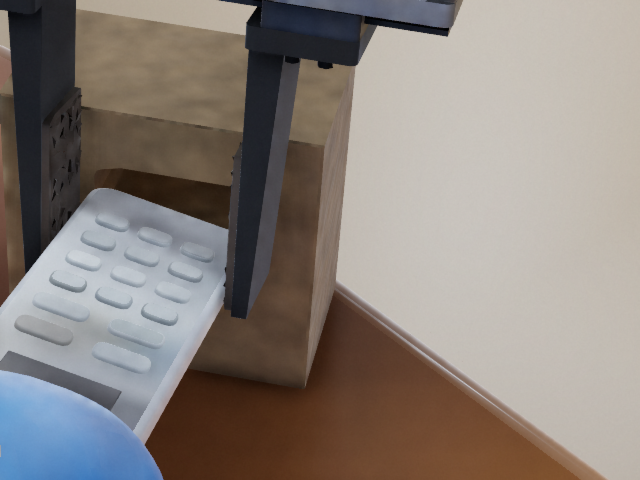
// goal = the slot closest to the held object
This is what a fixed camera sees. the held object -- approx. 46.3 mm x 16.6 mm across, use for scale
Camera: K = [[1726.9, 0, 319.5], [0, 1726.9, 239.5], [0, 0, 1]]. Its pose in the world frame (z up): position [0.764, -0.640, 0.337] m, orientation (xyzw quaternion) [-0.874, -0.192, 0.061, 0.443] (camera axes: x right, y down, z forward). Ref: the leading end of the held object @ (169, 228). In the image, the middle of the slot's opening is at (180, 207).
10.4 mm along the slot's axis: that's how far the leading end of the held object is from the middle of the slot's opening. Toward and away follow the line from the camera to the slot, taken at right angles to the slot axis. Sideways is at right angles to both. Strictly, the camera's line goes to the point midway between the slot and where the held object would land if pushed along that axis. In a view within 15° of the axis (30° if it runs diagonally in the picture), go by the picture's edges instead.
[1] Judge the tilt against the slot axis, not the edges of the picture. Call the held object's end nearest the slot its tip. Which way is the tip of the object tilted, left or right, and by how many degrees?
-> Right, 4 degrees
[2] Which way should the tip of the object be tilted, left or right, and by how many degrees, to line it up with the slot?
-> Left, 4 degrees
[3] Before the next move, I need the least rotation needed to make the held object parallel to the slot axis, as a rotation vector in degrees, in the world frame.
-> [12, 3, 1]
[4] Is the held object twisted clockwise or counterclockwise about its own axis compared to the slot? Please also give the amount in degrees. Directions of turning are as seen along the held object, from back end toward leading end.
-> clockwise, 11°
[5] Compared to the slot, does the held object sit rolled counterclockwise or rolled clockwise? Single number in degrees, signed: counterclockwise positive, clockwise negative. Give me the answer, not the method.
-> -11
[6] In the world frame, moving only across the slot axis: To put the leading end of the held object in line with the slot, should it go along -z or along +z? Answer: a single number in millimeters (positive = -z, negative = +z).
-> -0.1
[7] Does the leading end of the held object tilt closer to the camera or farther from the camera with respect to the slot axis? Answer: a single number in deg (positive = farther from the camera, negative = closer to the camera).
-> 11
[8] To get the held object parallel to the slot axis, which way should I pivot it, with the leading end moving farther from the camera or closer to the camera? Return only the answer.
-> closer
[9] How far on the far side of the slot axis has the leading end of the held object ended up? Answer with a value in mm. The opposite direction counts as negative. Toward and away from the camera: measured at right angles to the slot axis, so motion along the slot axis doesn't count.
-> 0.2
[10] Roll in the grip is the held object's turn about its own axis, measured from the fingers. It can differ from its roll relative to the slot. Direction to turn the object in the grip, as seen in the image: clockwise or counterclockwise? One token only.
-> counterclockwise
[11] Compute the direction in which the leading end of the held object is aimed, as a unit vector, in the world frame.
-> [-0.19, 0.96, -0.21]
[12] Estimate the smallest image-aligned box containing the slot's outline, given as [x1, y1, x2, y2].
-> [94, 168, 267, 245]
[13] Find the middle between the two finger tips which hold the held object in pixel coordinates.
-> (149, 272)
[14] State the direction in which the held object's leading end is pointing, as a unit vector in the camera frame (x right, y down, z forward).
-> [0.18, -0.40, 0.90]
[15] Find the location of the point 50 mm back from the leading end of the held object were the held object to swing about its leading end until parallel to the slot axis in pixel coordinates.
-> (118, 341)
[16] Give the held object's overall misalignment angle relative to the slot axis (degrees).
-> 12°
